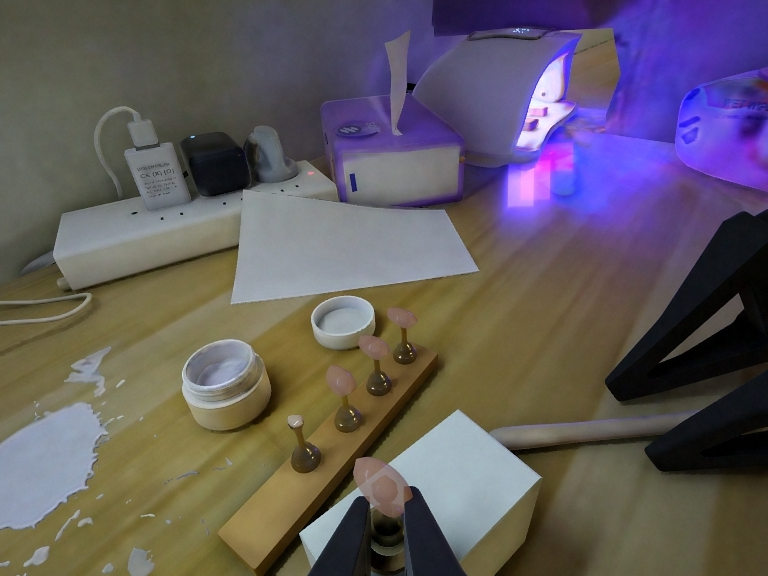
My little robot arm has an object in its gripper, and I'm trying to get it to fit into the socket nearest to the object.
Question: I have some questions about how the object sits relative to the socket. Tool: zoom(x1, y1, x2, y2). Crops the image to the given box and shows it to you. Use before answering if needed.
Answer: zoom(300, 406, 470, 576)
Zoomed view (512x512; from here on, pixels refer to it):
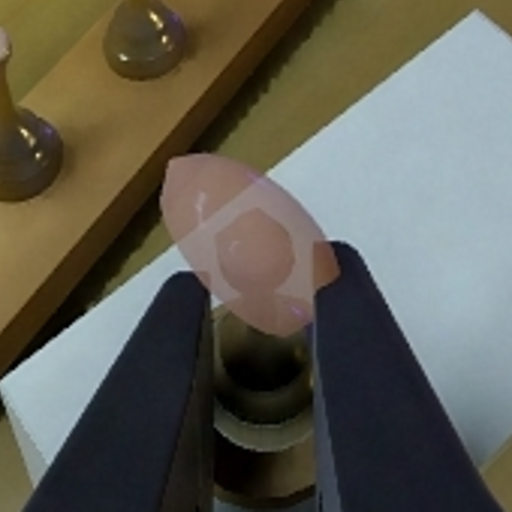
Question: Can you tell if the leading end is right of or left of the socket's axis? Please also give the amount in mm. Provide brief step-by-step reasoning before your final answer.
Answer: Leading end at (266, 376), socket at (264, 394)
Gap along the axis ≈ 3.7 mm
Pushed straight in, it lands at (268, 397)
Its miss has a component of 3.9 px right
Scale that way ≈ 11.95 px/mm
Offset = 3.9 / 11.95 = 0.3 mm
So: 0.3 mm right
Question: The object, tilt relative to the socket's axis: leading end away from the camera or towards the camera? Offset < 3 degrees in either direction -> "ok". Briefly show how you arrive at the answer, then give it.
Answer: If it were straight, the object would be seen about 25° from end-on
It's seen about 20° from end-on
Its top leans 25 - 20 = 5° towards the camera, so its leading end points away from the camera
So: away
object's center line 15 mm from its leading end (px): (259, 298)
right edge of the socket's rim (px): (357, 381)
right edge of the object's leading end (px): (334, 367)
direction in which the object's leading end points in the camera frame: [0.04, 0.76, 0.65]
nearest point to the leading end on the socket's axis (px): (262, 373)
